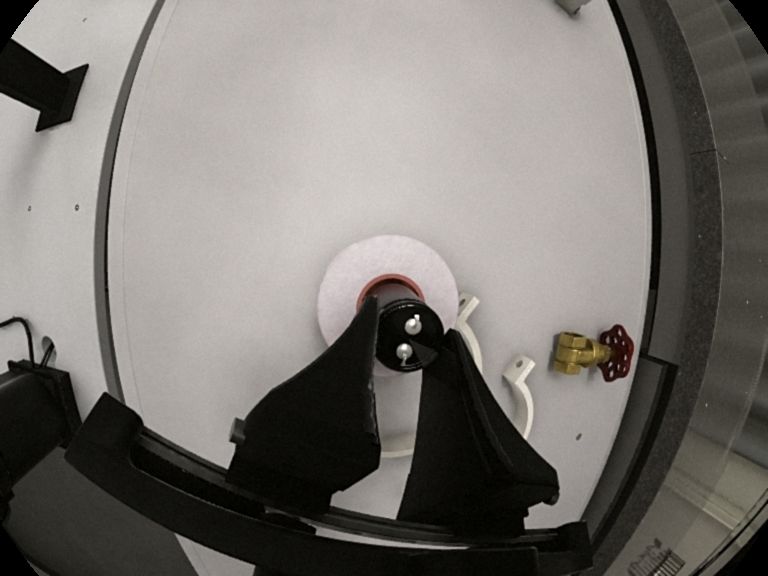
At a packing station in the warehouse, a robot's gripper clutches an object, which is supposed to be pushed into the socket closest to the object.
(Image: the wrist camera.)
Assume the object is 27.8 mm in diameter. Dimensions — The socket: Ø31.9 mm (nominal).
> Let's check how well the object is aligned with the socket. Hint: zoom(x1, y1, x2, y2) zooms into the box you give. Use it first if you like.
zoom(320, 240, 440, 360)
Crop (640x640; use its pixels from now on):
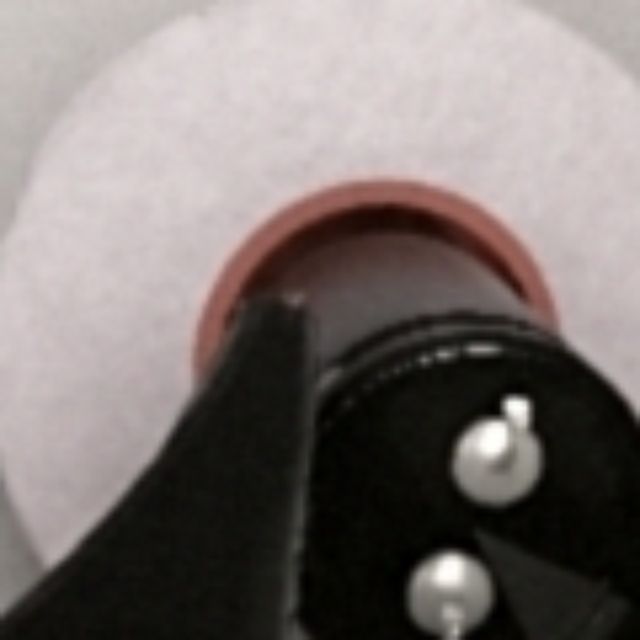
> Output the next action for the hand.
Swing the object's tail end 4° right and 3° up in the image, pivoting on its leading end. Then slide it straight in.
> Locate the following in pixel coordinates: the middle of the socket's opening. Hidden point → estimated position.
(381, 368)
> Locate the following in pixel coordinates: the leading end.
(384, 376)
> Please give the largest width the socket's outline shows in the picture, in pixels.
330 px
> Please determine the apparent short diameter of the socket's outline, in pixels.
315 px
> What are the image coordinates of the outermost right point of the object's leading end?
(528, 373)
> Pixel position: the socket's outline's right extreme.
(540, 362)
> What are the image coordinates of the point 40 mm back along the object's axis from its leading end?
(463, 512)
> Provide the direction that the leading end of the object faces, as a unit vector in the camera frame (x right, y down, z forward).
[-0.12, -0.17, 0.98]
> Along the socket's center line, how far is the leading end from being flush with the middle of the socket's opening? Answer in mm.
3.8 mm
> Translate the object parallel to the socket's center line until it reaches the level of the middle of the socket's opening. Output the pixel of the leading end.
(376, 368)
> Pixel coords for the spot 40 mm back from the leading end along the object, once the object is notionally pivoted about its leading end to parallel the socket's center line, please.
(499, 480)
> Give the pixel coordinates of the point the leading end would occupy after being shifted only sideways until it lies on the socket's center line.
(389, 375)
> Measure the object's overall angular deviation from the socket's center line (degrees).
5°
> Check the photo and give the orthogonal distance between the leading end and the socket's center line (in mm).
0.5 mm
